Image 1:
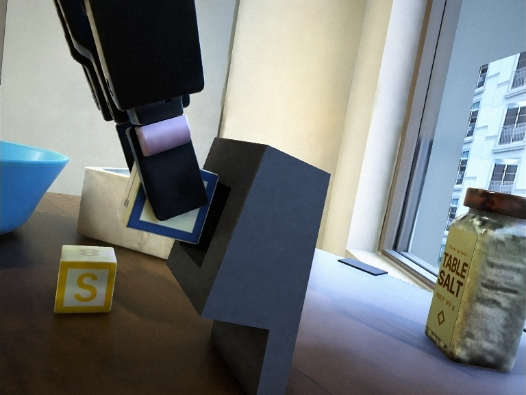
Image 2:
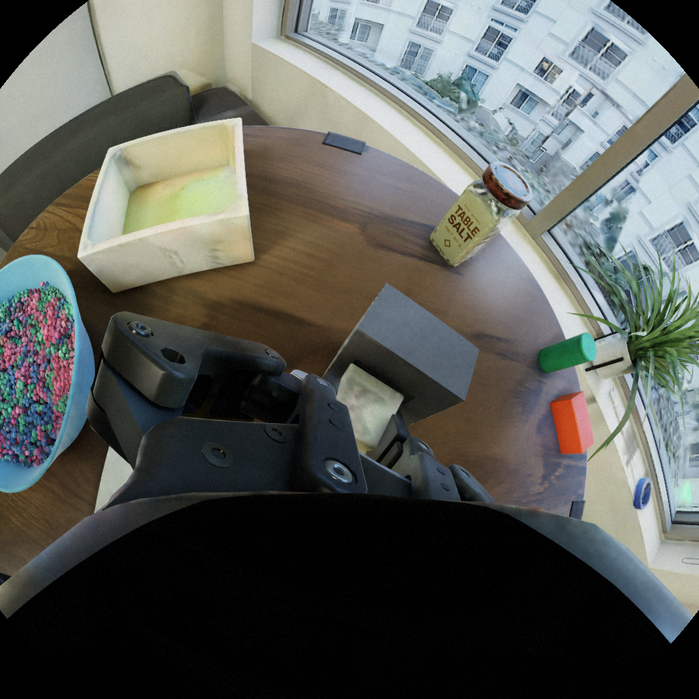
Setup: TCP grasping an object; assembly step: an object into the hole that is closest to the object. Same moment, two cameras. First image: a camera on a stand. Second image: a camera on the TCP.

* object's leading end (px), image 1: (198,205)
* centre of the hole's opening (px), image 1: (202,218)
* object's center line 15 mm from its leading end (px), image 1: (166,196)
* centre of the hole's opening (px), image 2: (372,389)
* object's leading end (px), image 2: (369,389)
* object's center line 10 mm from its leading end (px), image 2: (360,405)
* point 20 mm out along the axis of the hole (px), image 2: (355,421)
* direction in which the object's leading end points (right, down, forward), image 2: [0.49, -0.72, 0.49]
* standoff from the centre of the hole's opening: 3.0 mm
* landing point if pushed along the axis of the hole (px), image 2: (371,384)
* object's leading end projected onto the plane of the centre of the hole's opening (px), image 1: (204,207)

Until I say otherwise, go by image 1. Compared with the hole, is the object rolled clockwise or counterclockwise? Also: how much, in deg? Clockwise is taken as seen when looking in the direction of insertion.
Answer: 5° counterclockwise

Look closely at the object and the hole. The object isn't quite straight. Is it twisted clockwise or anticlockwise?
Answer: anticlockwise

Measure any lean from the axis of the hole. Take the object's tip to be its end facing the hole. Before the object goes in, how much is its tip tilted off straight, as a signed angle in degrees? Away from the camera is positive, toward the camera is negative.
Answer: -2°

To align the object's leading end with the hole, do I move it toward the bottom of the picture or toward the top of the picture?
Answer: down

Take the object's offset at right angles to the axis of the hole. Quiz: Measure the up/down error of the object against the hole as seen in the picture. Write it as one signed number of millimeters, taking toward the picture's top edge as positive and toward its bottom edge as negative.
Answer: +4.8 mm

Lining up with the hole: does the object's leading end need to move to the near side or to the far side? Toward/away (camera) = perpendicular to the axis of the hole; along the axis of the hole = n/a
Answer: near side

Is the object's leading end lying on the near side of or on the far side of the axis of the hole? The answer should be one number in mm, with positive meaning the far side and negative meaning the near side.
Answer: 2.0

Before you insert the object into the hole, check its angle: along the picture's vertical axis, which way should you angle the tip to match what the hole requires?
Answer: Down

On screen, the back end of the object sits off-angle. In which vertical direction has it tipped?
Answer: Down

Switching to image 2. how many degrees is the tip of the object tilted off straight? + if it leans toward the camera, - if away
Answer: +2°

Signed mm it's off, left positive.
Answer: 1.6 mm

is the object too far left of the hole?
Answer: yes
